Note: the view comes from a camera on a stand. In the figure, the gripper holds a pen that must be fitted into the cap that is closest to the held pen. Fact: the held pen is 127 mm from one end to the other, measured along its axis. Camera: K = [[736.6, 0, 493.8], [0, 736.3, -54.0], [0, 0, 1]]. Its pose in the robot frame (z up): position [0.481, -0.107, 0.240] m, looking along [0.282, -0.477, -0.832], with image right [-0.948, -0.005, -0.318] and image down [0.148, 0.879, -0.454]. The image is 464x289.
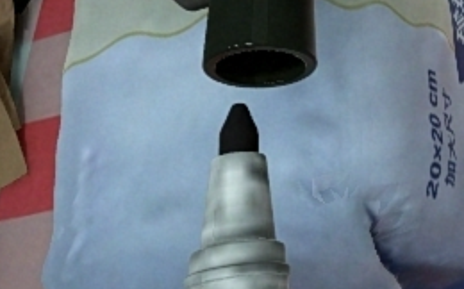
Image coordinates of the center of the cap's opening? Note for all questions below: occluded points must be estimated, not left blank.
(261, 68)
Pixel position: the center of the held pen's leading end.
(239, 104)
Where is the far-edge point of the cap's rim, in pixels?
(260, 84)
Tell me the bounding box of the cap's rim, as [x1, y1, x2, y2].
[215, 50, 305, 84]
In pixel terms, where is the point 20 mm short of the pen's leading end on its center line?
(238, 258)
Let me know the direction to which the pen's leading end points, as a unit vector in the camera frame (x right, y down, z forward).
[-0.16, -0.86, 0.48]
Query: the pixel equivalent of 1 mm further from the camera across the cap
2.7
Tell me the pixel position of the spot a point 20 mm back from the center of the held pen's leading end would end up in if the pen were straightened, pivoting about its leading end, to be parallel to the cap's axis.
(232, 258)
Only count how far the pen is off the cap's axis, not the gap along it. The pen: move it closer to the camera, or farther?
Farther
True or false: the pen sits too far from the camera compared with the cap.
False
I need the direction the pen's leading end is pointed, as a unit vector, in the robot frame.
[0.16, -0.99, 0.04]
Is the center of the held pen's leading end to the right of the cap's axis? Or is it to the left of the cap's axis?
left
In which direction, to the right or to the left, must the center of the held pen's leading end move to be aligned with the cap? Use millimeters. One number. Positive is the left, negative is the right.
-2.8
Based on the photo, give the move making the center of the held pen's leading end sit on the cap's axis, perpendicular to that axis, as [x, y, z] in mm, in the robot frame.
[-0.2, 0.0, -4.6]
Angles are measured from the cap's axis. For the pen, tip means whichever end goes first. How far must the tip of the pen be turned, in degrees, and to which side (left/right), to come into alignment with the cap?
2.0 degrees, right
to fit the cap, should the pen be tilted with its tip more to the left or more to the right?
right
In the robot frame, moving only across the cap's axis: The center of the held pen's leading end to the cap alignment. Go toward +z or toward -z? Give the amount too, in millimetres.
-z, 4.6 mm
